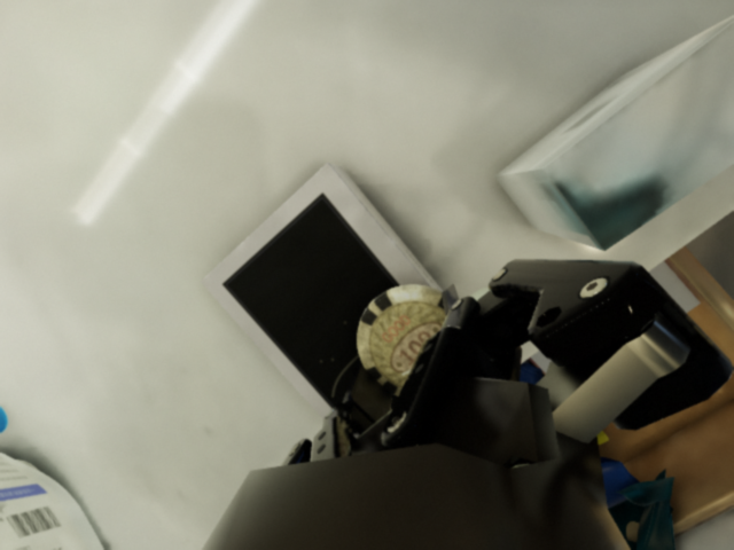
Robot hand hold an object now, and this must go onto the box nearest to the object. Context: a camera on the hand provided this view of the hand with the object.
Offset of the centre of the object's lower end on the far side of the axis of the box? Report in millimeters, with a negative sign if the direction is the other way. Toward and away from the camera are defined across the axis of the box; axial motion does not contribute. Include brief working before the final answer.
Leading end at (416, 341), box at (367, 351)
Gap along the axis ≈ 11.4 mm
Pushed straight on, it lands at (416, 332)
Its miss has a component of 28.9 px towards the camera
Scale that way ≈ 1.74 px/mm
Offset = 28.9 / 1.74 = 16.6 mm
Final answer: -16.6
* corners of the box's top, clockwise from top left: (198, 281), (327, 160), (545, 425), (400, 507)
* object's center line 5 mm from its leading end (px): (416, 345)
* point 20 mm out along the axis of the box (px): (361, 369)
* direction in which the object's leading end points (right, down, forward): [0.10, -0.25, 0.96]
